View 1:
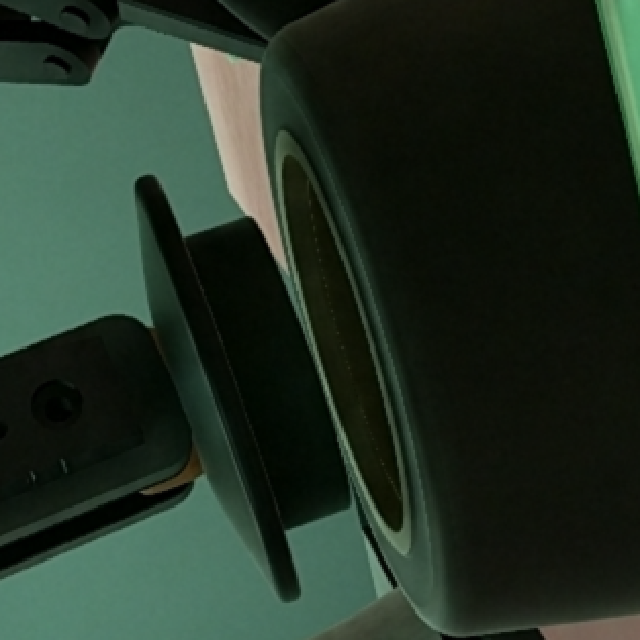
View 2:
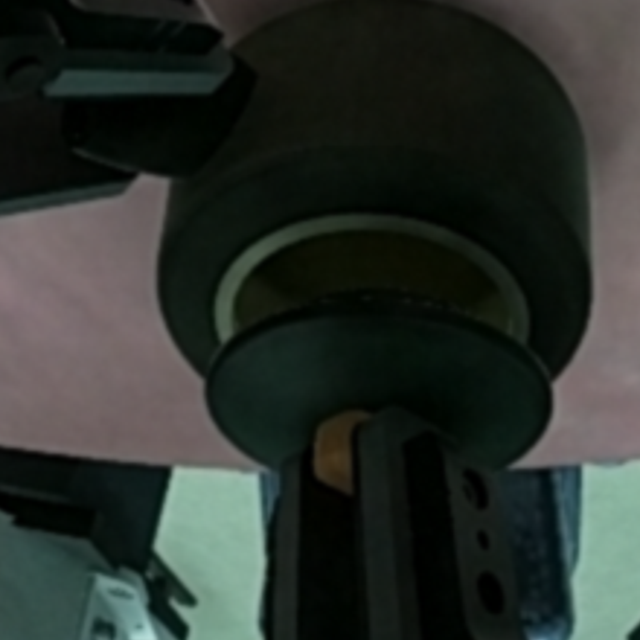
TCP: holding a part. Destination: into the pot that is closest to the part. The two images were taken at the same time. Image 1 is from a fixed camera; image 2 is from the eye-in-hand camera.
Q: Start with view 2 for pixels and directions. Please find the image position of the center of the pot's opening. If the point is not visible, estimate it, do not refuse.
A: (370, 336)
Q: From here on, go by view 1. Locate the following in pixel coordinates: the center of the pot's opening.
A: (339, 345)
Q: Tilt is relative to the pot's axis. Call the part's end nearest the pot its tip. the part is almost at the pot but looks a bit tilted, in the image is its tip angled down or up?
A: its tip is angled up.
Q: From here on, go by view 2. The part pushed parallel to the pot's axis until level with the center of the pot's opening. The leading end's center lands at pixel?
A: (382, 336)
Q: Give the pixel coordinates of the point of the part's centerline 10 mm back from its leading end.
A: (378, 407)
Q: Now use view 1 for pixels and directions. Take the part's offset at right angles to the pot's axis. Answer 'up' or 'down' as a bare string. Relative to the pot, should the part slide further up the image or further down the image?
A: up
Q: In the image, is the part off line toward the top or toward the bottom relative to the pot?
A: Toward the bottom
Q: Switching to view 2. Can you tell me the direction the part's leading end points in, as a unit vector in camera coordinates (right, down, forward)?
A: [0.04, -0.65, 0.75]
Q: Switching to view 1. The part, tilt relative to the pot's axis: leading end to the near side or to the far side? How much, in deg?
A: near side, 1°
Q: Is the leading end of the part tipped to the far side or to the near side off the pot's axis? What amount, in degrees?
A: near side, 1°
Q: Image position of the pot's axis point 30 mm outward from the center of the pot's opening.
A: (129, 405)
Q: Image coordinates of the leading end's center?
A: (299, 362)
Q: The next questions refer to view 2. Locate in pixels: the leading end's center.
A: (380, 362)
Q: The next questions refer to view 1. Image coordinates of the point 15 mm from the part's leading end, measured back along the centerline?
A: (195, 398)
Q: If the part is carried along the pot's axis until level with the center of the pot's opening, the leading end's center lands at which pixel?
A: (343, 350)
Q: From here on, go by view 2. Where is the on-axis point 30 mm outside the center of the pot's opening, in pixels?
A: (360, 473)
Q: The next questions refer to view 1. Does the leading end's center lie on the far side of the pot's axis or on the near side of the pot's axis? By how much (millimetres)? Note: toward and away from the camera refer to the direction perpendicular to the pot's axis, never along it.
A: near side, 2.0 mm
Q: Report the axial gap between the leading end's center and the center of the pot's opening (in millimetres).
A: 6.2 mm
